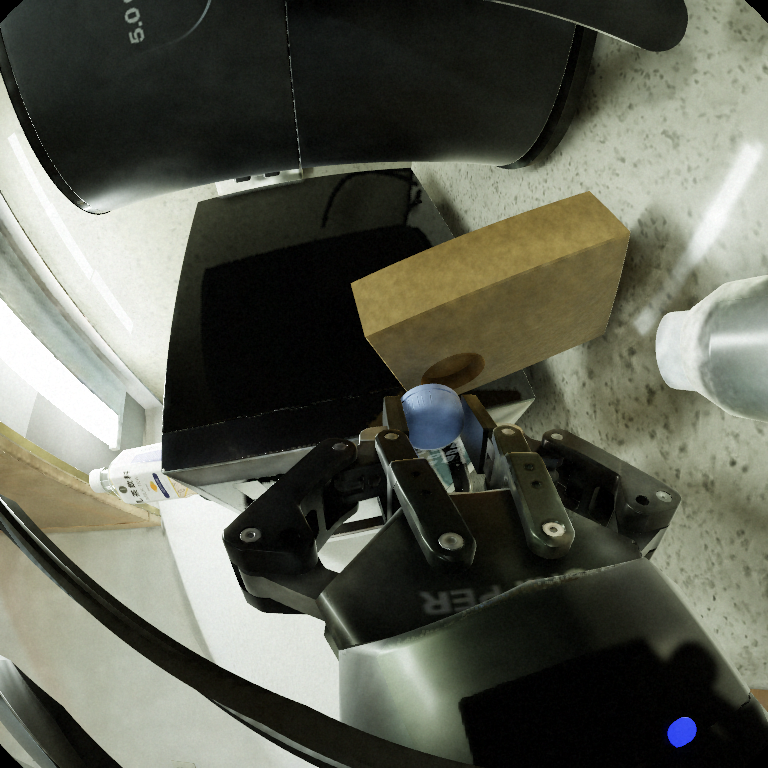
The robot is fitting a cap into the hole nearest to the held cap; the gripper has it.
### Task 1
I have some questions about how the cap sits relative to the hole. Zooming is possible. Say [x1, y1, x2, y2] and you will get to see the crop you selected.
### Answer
[310, 300, 510, 500]
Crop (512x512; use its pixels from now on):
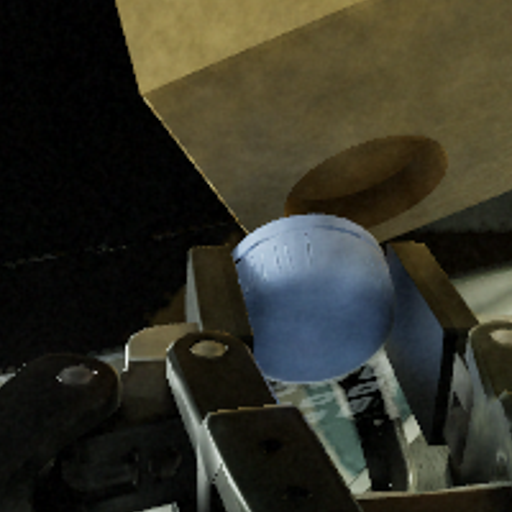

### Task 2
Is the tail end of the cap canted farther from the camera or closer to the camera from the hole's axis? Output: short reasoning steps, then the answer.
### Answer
If it were straight, the cap would be seen about 66° from end-on
It's seen about 43° from end-on
Its tail end leans 66 - 43 = 23° closer to the camera, so its leading end points farther from the camera
Final answer: Closer

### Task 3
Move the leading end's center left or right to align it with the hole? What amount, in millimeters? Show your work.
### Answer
Leading end at (302,279), hole at (366,188)
Gap along the axis ≈ 14.5 mm
Pushed straight in, it lands at (281,215)
Its miss has a component of 89.6 px left
Scale that way ≈ 5.07 px/mm
Offset = 89.6 / 5.07 = 17.7 mm
Final answer: Right, 17.7 mm

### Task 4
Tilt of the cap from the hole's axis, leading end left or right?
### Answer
Right

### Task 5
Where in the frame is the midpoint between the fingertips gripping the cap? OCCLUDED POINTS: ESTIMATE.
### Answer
(305,292)

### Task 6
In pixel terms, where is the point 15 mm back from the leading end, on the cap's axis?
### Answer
(314,336)

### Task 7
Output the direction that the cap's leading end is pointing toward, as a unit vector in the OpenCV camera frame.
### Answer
[-0.05, -0.62, 0.78]
